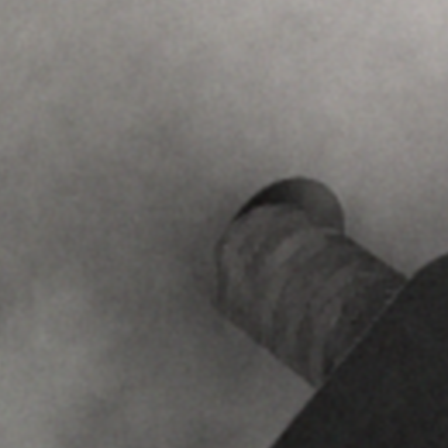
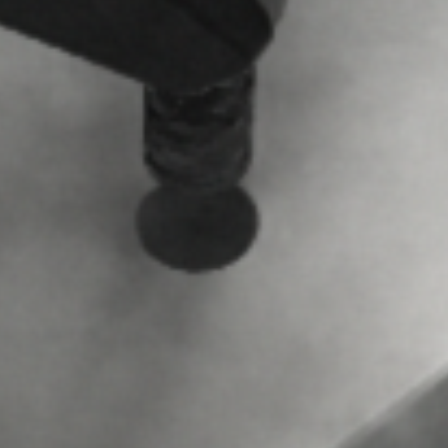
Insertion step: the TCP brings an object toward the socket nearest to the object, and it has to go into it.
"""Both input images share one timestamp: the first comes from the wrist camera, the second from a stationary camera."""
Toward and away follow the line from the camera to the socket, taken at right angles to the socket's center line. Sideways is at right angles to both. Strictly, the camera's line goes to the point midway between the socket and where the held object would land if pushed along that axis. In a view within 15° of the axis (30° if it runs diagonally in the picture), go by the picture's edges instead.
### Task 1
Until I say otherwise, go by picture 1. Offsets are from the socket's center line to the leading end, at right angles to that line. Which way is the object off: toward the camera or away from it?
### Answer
Toward the camera, 3 mm.
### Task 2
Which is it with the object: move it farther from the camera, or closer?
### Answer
Move it farther from the camera, 3 mm.
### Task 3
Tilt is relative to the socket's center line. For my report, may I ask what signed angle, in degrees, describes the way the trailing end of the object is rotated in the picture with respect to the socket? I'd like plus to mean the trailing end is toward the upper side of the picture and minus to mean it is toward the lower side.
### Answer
+2.6°
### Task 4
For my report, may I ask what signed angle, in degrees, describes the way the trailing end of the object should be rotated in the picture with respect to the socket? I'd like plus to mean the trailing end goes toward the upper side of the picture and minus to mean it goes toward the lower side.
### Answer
-2.6°
